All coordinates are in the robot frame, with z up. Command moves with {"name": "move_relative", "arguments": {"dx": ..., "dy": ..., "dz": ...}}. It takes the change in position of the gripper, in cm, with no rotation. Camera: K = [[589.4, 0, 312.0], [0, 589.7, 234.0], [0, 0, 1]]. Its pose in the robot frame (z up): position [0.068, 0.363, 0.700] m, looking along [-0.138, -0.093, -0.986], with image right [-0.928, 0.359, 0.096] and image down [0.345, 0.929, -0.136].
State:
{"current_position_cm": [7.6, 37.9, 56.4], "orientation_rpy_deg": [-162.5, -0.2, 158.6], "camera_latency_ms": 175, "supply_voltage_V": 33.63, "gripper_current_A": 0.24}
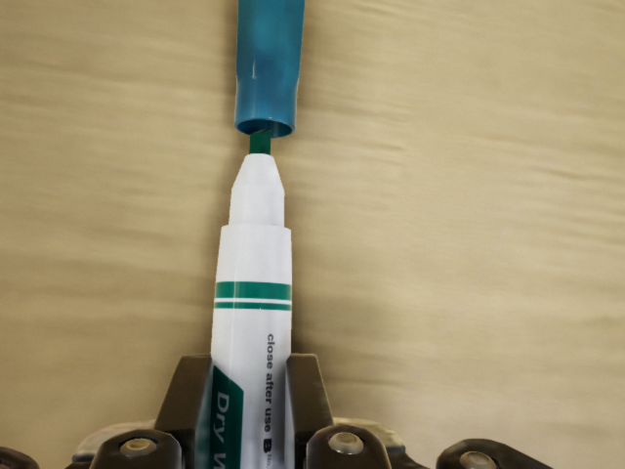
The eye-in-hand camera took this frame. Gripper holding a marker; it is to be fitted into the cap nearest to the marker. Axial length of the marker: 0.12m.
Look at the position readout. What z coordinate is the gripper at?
56.4 cm

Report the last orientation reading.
[-162.5, -0.2, 158.6]

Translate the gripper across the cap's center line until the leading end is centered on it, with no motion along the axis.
{"name": "move_relative", "arguments": {"dx": 0.0, "dy": 0.0, "dz": -0.2}}

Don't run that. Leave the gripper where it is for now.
{"name": "move_relative", "arguments": {"dx": 0.0, "dy": 0.0, "dz": 0.0}}
